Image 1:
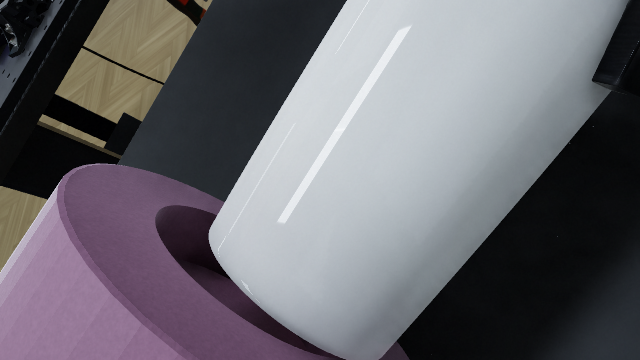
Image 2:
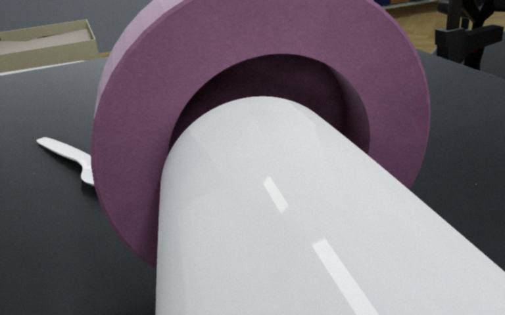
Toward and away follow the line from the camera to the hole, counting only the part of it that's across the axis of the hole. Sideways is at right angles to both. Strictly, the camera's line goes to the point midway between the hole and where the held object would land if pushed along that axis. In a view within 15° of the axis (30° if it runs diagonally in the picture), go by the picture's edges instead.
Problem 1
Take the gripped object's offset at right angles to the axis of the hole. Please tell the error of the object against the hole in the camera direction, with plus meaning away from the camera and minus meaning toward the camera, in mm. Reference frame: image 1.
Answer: +1 mm
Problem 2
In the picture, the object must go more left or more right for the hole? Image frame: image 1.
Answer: More left
